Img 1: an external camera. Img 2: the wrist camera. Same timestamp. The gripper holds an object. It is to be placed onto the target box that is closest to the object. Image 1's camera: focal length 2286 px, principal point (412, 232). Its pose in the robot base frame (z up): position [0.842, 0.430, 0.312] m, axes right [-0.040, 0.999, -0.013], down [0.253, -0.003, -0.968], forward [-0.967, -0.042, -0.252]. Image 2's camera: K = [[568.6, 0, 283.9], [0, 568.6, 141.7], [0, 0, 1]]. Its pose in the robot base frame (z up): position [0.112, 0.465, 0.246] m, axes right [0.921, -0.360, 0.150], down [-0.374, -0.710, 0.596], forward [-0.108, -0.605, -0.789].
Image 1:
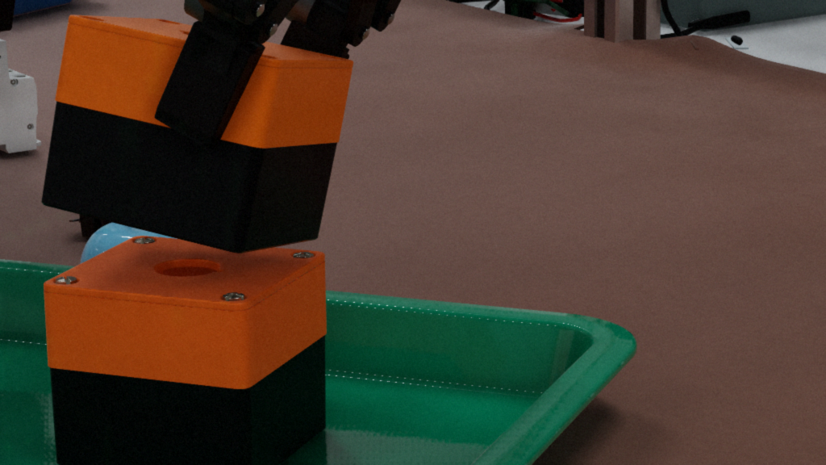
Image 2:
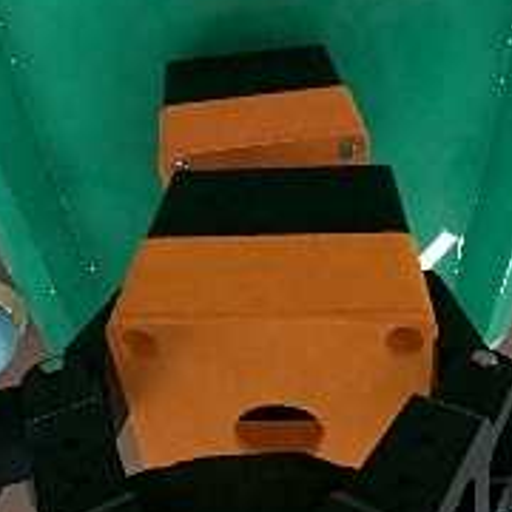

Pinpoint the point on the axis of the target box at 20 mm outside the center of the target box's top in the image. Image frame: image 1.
(184, 211)

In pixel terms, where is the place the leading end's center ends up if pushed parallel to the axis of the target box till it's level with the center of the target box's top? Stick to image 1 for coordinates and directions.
(184, 269)

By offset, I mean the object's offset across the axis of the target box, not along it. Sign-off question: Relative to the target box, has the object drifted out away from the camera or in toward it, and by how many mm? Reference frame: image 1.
In toward the camera, 3.0 mm

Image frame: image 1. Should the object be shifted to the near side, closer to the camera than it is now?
No

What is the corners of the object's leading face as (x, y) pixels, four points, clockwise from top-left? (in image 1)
(37, 204), (131, 193), (320, 239), (239, 254)

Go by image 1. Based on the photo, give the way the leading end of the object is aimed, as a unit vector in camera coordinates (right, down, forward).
[-0.19, 0.97, 0.14]

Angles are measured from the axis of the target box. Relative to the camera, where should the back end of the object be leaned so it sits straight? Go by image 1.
Toward the camera

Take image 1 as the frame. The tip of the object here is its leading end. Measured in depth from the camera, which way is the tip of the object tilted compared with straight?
Toward the camera

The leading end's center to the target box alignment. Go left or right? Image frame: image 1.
right

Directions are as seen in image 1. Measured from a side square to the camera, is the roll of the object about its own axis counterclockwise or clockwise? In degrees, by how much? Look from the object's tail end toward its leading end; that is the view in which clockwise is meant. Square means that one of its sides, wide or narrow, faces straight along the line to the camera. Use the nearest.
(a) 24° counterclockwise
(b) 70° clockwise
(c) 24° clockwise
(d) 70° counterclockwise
c

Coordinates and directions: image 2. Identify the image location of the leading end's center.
(287, 259)

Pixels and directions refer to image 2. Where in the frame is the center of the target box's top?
(271, 226)

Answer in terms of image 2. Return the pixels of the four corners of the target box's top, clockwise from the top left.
(155, 157), (371, 129), (362, 280), (190, 306)

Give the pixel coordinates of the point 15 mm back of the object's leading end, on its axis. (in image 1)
(190, 180)

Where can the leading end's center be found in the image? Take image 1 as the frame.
(182, 222)

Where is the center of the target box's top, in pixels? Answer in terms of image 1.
(187, 267)

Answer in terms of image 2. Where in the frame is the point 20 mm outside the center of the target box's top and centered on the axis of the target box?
(279, 268)

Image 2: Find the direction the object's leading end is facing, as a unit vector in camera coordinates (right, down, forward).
[0.04, -0.49, 0.87]

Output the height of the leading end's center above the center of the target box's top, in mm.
17.0

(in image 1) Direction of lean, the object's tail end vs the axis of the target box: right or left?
right

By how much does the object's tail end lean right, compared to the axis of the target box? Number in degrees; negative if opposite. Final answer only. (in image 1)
12

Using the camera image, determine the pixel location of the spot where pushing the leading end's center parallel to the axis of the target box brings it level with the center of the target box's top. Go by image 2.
(280, 224)

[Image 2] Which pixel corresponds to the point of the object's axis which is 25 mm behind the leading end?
(284, 314)

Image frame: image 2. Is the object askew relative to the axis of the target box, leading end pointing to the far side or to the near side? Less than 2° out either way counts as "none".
far side

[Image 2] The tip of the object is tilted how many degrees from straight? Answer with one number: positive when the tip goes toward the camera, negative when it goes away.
-9°
